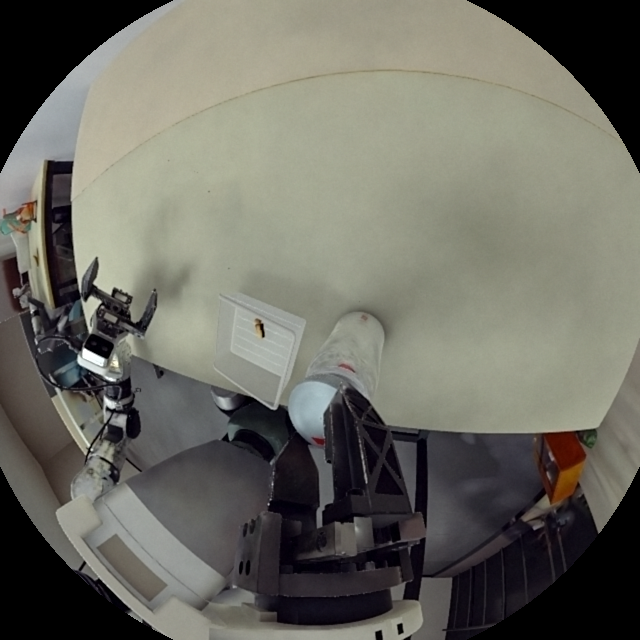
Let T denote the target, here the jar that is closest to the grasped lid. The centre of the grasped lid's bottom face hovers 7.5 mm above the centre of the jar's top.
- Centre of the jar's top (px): (333, 401)
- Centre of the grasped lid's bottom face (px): (328, 411)
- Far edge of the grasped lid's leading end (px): (316, 436)
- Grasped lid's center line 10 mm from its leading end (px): (320, 418)
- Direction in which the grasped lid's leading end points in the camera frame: [0.50, -0.15, 0.85]
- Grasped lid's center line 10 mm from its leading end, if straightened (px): (324, 421)
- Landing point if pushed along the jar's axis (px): (331, 403)

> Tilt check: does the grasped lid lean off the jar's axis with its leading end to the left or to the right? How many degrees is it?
Right, 15°

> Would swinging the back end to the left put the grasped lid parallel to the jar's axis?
No

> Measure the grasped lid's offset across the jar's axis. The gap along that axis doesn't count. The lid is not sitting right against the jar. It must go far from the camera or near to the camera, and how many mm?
Near to the camera, by 2 mm.

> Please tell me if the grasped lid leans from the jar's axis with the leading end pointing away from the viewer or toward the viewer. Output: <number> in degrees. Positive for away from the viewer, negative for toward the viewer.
5

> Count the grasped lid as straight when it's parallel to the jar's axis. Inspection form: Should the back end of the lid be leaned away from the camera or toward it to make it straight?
The back end should be leaned 5° away from the camera.
